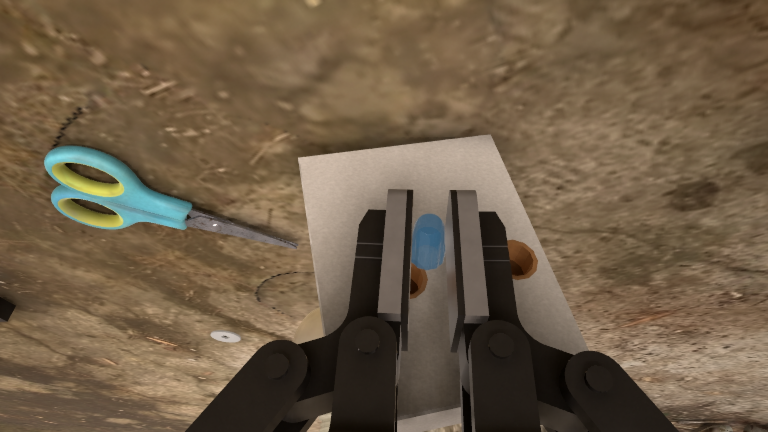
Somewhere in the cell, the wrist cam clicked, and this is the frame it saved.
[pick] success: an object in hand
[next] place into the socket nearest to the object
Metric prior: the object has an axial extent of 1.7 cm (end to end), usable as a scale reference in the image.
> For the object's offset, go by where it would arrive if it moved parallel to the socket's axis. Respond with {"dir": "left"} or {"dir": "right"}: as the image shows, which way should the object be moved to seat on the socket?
{"dir": "left"}
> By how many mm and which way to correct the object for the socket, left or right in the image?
5.5 mm left
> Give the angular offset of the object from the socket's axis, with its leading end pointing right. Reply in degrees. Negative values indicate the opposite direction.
5
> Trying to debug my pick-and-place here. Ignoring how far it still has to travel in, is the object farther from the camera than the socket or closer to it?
Farther
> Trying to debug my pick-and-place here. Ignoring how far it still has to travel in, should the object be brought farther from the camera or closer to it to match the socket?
Closer
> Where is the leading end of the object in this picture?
[426, 255]
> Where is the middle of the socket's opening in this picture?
[403, 277]
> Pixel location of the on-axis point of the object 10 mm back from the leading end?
[428, 237]
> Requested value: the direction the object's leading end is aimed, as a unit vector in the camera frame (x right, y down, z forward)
[0.03, 0.60, 0.80]
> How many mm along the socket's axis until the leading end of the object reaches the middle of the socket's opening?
6.8 mm
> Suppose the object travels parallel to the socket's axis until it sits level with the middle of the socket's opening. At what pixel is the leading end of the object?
[424, 265]
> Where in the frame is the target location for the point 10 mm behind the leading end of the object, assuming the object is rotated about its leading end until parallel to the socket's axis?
[431, 238]
